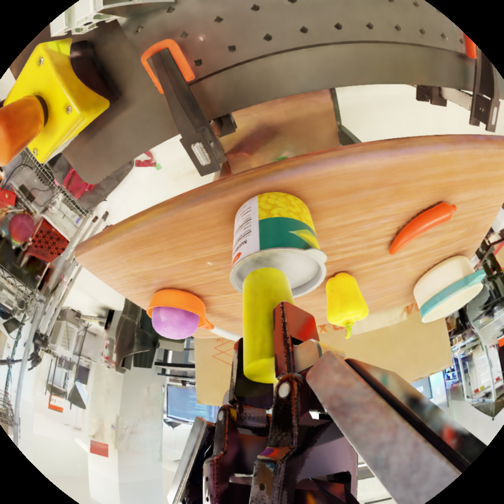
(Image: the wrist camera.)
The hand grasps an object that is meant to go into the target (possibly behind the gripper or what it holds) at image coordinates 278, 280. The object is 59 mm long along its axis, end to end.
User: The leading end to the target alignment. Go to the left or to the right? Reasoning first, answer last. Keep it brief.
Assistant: Leading end at (265, 285), target at (278, 280)
Gap along the axis ≈ 6.8 mm
Pushed straight in, it lands at (265, 276)
Its miss has a component of 12.9 px to the left
Scale that way ≈ 1.5 px/mm
Offset = 12.9 / 1.5 = 8.6 mm
So: right

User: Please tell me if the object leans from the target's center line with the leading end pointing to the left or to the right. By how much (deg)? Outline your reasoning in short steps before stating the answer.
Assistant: Leading end at (265, 285)
30 mm back along its center line: (270, 322)
If it were straight, that would be at (267, 330)
The difference has a component of 3.5 px to the right
At about 1.81 px/mm, that's 3.5 / 1.81 = 1.9 mm
Its back end leans asin(1.9 / 30) = 4° that way, so its leading end points to the left
So: left, 4°

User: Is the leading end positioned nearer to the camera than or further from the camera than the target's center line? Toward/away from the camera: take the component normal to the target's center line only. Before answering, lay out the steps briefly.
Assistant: Leading end at (265, 285), target at (278, 280)
Gap along the axis ≈ 6.8 mm
Pushed straight in, it lands at (265, 276)
Its miss has a component of 4.3 px nearer to the camera
Scale that way ≈ 0.78 px/mm
Offset = 4.3 / 0.78 = 5.5 mm
So: nearer

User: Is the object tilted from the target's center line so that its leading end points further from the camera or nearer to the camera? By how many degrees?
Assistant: further, 18°
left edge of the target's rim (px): (235, 282)
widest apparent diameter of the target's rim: 87 px
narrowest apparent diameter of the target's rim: 46 px
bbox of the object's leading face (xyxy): [242, 267, 288, 301]
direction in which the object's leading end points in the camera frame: [-0.03, -0.54, 0.84]
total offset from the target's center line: 10.2 mm
